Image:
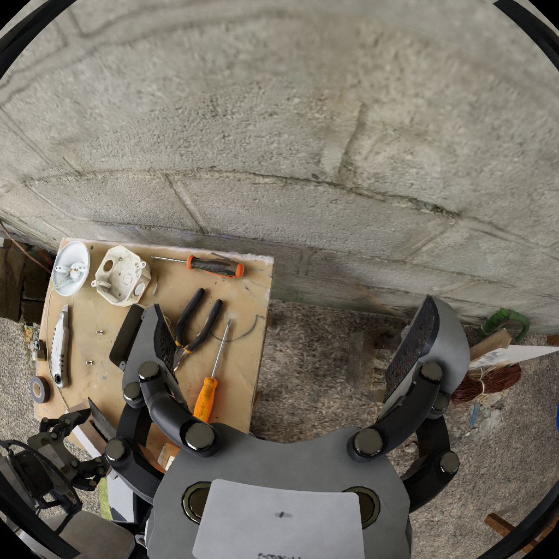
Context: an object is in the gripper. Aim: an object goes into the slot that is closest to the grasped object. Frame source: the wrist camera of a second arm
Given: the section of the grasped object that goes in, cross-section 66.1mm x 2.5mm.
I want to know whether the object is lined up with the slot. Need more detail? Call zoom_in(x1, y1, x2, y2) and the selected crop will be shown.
zoom_in(60, 380, 170, 490)
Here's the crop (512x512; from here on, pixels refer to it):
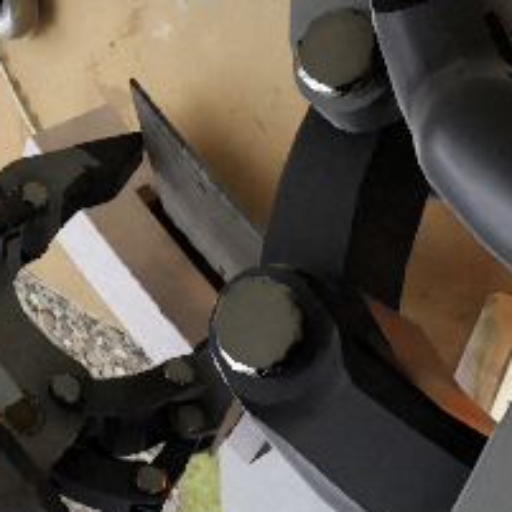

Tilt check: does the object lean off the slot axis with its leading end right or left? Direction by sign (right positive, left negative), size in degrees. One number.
10

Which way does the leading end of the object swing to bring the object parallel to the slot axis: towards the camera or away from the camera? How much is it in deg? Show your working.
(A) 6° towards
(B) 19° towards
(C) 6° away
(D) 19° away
Leading end at [227, 278]
50 mm back along its center line: [217, 235]
If it were straight, that would be at [262, 211]
The difference has a component of 38.3 px towards the camera
At about 2.36 px/mm, that's 38.3 / 2.36 = 16.2 mm
Its back end leans asin(16.2 / 50) = 19° that way, so its leading end points away from the camera
So: B

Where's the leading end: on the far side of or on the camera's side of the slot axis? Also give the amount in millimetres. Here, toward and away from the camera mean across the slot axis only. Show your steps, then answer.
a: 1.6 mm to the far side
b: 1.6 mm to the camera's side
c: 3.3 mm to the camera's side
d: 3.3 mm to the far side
Leading end at [227, 278], slot at [212, 275]
Gap along the axis ≈ 8.6 mm
Pushed straight in, it lands at [221, 289]
Its miss has a component of 7.2 px towards the camera
Scale that way ≈ 2.17 px/mm
Offset = 7.2 / 2.17 = 3.3 mm
So: c
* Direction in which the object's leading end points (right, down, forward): [-0.46, 0.75, 0.47]
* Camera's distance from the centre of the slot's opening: 47.7 cm
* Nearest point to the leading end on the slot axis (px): [217, 264]
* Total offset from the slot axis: 6.0 mm
